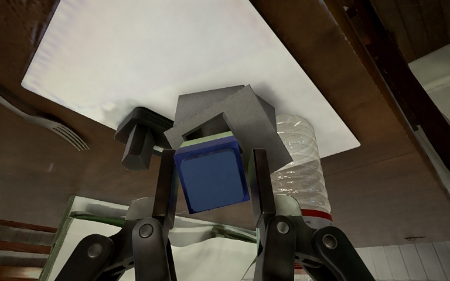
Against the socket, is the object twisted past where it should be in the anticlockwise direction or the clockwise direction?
clockwise
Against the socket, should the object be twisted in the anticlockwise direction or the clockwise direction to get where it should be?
anticlockwise
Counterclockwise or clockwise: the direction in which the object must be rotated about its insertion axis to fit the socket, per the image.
counterclockwise
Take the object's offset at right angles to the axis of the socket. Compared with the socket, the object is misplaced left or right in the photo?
Left
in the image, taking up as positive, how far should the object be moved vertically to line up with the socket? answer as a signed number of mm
+10 mm
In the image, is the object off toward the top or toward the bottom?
Bottom
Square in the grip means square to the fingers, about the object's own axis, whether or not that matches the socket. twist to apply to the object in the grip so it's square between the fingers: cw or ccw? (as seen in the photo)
cw
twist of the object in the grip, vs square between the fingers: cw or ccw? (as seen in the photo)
ccw
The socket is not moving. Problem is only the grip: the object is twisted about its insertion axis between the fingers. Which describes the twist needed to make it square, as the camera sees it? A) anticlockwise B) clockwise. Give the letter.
B
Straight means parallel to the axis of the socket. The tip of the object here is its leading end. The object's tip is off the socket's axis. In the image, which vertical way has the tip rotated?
Up
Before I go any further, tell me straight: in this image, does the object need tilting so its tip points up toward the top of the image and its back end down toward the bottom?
No
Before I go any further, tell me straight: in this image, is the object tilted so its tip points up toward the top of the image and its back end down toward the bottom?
Yes
